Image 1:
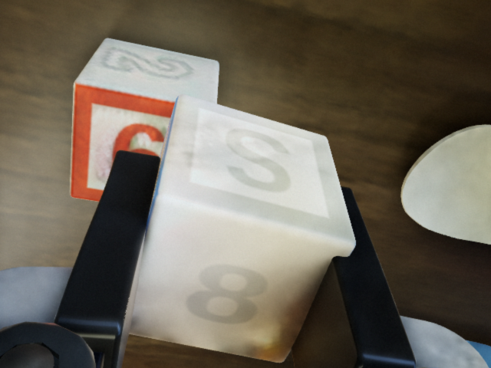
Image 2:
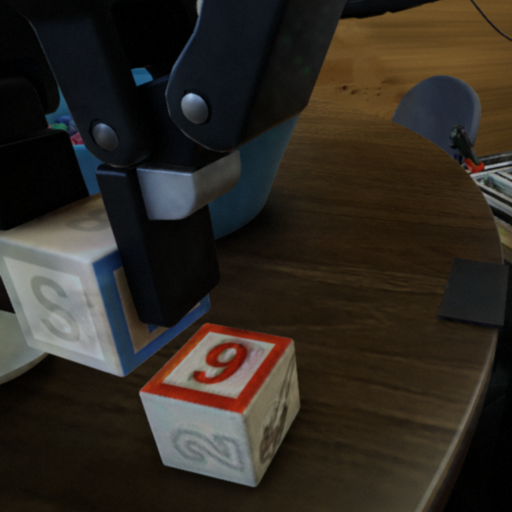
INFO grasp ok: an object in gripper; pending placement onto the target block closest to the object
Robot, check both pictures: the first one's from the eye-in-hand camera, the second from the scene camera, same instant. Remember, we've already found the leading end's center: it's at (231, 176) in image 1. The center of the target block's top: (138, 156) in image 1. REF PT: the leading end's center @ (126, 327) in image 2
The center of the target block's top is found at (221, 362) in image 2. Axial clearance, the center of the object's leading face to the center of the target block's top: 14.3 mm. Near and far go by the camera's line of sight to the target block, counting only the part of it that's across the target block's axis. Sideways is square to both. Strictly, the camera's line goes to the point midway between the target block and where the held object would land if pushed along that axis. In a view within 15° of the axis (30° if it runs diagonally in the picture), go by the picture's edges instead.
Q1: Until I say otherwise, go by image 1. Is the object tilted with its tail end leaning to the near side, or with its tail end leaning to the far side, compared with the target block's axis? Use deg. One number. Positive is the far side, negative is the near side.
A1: +1
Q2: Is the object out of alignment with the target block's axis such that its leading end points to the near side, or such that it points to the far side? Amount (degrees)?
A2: 1 degree to the near side
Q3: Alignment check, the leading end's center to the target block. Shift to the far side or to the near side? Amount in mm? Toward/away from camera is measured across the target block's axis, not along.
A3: 7.0 mm to the far side
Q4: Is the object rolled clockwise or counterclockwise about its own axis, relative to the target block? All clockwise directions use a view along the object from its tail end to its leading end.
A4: Clockwise
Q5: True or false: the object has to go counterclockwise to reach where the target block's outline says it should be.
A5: True.
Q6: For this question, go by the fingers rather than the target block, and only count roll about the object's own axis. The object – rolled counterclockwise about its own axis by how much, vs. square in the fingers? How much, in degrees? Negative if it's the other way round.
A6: -6
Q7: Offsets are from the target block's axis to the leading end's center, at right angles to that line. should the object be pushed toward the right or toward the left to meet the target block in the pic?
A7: toward the left
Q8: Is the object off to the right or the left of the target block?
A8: It's off to the right.
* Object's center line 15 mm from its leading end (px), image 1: (231, 225)
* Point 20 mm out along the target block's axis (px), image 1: (123, 210)
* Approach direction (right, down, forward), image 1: [-0.03, -0.55, 0.83]
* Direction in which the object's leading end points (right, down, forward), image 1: [-0.02, -0.57, 0.82]
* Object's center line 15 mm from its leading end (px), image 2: (111, 276)
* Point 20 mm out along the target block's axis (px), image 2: (208, 303)
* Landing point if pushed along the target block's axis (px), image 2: (140, 369)
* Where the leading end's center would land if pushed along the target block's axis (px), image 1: (230, 141)
